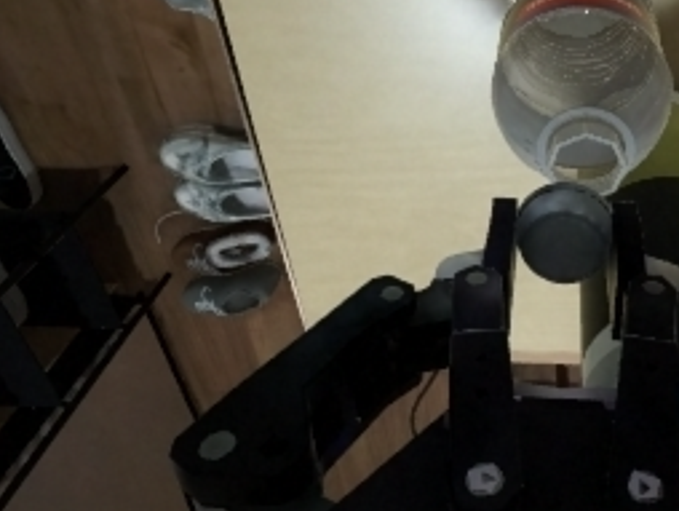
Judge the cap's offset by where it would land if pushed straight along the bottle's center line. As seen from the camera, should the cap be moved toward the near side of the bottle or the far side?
near

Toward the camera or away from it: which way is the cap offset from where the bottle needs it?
Away

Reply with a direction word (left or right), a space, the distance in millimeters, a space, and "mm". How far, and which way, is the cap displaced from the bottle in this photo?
left 6.6 mm

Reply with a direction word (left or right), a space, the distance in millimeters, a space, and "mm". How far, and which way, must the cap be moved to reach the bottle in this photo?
right 6.6 mm

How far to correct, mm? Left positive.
-6.6 mm

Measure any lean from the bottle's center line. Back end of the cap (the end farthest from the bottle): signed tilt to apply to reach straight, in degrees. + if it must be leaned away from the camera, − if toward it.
5°
